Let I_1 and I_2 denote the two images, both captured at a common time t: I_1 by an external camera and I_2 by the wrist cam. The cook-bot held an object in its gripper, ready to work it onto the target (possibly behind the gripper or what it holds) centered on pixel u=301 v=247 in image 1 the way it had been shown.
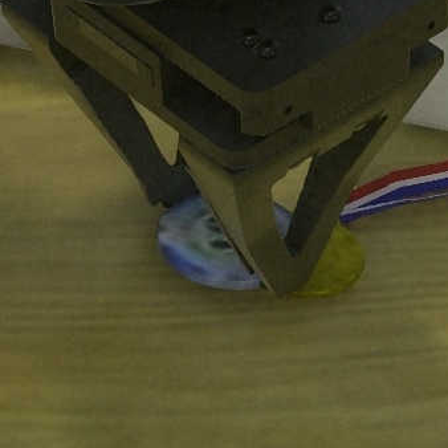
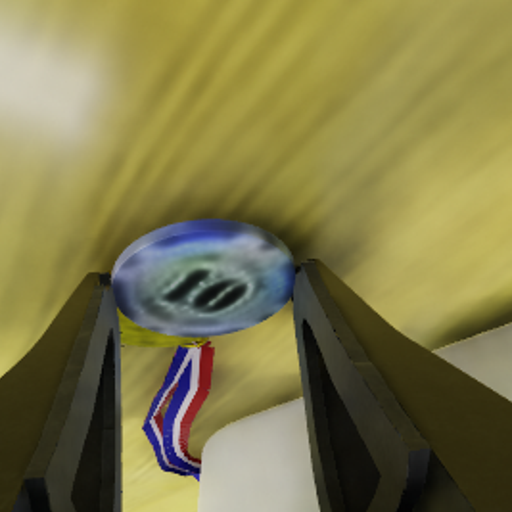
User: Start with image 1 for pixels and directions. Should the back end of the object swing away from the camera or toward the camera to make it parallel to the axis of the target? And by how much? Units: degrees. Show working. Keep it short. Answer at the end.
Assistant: If it were straight, the object would be seen about 53° from end-on
It's seen about 53° from end-on
Its back end leans 53 - 53 = 0°
Final answer: 0°
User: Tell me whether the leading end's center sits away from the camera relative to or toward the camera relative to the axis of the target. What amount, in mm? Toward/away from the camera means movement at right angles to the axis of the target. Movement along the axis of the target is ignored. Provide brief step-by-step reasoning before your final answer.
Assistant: Image 1: leading end at (231, 244), target at (301, 247)
Image 2: leading end at (203, 279), target at (162, 315)
Let g be the gap along the axis, d the offset away from image 1's camera, and s the offset to the right in image 1
s ≈ -18.8 mm
In image 1 it looks -2.0 mm out along the axis: 0.8 g + 0.6 d + 0.01 s = -2.0
In image 2 it looks 9.1 mm across the axis (right is positive): 0.74 d - 0.68 s = 9.1
Solving: g = 1.5 mm, d = -5.0 mm
Final answer: 5.0 mm toward
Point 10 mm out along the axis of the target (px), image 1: (306, 217)
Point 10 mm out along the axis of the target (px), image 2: (163, 351)
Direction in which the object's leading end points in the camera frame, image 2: [-0.08, -0.85, 0.52]
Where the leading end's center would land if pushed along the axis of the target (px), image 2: (203, 273)
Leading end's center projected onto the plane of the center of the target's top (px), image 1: (230, 248)
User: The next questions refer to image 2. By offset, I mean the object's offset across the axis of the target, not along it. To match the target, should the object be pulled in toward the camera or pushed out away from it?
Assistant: Pushed out
